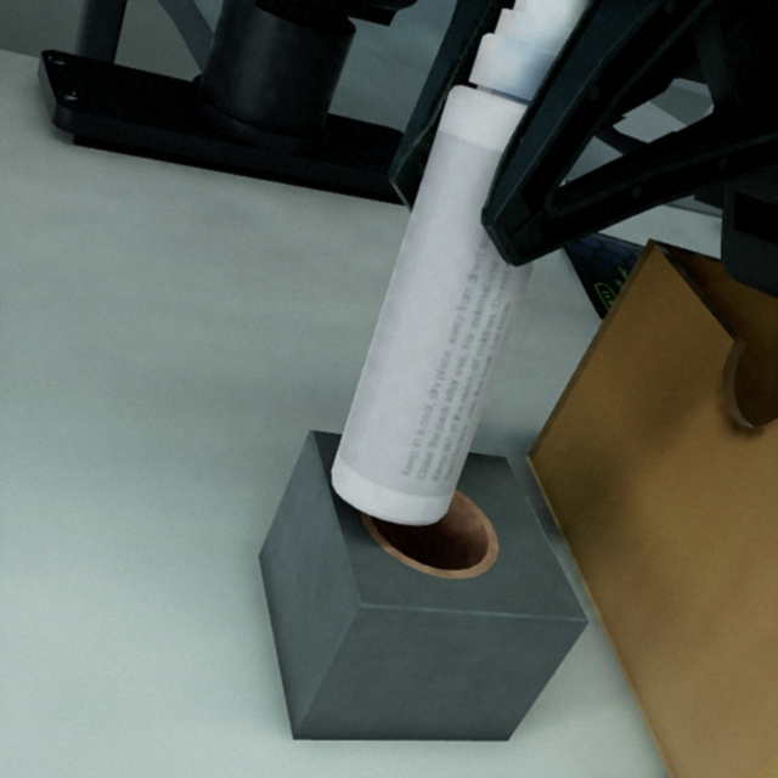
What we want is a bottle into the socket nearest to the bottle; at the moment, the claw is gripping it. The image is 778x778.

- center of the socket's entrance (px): (429, 522)
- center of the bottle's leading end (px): (387, 498)
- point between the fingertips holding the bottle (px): (456, 215)
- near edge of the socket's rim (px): (412, 559)
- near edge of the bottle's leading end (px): (372, 519)
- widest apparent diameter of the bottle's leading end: 119 px
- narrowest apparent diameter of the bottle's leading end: 47 px
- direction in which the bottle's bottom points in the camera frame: [-0.29, 0.91, 0.30]
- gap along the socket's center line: 5.2 mm
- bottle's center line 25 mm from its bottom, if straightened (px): (428, 412)
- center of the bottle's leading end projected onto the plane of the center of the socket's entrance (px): (379, 515)
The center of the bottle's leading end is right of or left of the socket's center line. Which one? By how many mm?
11.0 mm left
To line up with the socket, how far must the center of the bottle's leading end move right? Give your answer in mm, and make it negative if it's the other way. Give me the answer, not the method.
11.0
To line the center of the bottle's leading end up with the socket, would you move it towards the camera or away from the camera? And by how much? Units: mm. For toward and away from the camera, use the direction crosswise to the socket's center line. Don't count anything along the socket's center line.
6.2 mm away
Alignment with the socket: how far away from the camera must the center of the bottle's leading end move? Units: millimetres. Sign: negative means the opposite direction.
6.2
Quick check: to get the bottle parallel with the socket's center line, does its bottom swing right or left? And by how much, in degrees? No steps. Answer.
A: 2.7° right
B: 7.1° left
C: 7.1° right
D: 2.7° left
B
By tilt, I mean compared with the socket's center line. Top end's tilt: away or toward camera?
away
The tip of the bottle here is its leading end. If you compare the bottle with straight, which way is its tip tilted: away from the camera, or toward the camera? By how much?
Toward the camera, 12.5 degrees
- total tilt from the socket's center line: 14.4°
